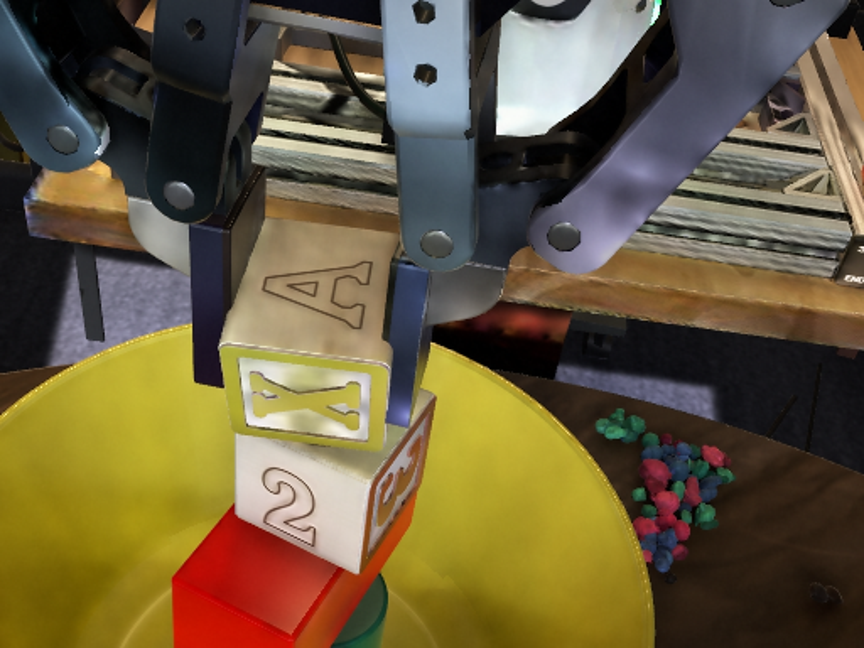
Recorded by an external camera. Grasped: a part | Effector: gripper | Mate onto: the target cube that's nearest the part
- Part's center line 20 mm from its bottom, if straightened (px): (325, 303)
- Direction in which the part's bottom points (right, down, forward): [-0.07, 0.60, 0.80]
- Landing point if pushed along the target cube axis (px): (318, 400)
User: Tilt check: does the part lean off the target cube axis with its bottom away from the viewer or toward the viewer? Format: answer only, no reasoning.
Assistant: Away
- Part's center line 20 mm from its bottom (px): (318, 318)
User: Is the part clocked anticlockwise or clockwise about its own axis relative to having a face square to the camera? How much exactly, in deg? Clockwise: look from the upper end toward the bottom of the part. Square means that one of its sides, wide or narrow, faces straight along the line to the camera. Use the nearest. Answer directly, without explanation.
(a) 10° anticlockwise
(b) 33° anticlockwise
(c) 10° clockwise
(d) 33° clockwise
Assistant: c
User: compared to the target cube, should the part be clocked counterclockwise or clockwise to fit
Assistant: clockwise
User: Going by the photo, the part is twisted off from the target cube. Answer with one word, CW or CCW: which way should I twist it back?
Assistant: CW
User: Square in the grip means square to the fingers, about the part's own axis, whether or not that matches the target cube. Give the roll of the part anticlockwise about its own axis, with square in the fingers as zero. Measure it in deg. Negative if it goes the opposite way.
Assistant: 6
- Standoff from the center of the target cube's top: 5.9 mm
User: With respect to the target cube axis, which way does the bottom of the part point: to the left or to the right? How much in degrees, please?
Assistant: 3° right
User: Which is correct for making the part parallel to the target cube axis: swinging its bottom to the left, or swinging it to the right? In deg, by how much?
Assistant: 3° left
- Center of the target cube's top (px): (339, 406)
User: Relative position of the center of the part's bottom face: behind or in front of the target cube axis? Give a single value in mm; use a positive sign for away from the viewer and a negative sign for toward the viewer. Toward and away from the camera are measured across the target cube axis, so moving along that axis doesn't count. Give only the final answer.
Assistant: 1.3
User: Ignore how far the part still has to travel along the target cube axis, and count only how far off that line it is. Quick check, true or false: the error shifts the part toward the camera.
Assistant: False
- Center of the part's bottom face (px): (319, 379)
